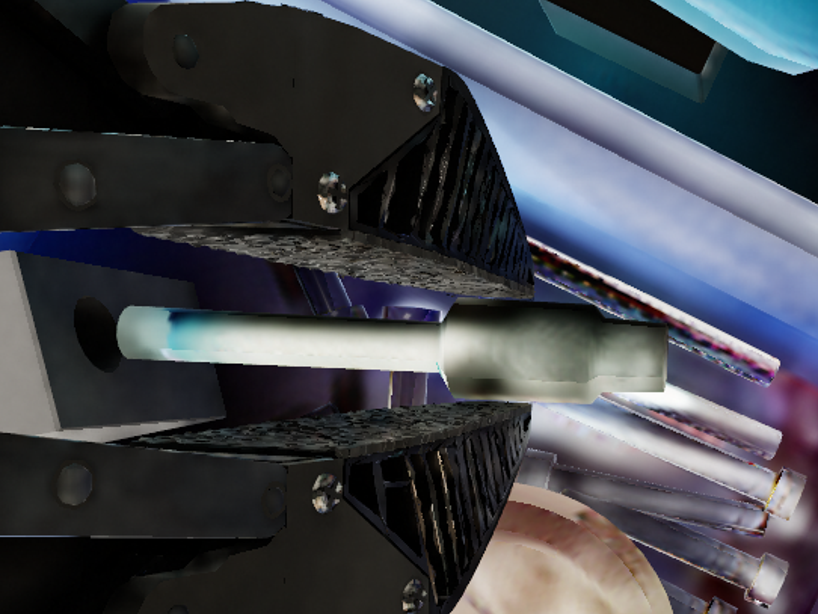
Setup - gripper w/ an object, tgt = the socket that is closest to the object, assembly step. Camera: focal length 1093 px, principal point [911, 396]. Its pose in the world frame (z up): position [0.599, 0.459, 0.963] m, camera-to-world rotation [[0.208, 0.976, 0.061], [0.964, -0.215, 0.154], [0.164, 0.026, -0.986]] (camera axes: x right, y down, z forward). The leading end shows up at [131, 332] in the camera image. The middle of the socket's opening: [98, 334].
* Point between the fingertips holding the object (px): [508, 350]
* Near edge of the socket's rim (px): [76, 338]
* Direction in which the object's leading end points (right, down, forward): [-0.99, -0.04, -0.16]
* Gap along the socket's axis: 6.0 mm
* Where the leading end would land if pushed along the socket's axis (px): [92, 339]
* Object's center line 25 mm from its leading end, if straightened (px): [287, 302]
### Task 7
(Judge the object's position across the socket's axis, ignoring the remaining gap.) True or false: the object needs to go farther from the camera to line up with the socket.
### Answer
True
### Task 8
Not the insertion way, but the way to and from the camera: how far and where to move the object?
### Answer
2.3 mm farther from the camera
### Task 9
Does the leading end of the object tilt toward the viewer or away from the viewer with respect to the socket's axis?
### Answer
Away
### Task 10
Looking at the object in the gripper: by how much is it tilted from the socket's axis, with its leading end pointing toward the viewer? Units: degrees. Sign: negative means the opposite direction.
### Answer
-2
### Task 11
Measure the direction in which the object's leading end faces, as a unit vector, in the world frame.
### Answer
[-0.26, -0.97, -0.01]
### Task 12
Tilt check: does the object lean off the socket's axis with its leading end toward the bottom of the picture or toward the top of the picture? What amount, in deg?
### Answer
15° up
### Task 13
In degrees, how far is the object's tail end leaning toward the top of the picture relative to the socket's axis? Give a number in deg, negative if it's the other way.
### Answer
-15
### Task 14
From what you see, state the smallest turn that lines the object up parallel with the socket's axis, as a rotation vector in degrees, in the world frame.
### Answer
[0, 0, 15]
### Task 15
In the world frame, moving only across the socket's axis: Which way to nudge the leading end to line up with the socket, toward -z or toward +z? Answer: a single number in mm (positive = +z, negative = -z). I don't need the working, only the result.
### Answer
-2.2
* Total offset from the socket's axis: 2.4 mm
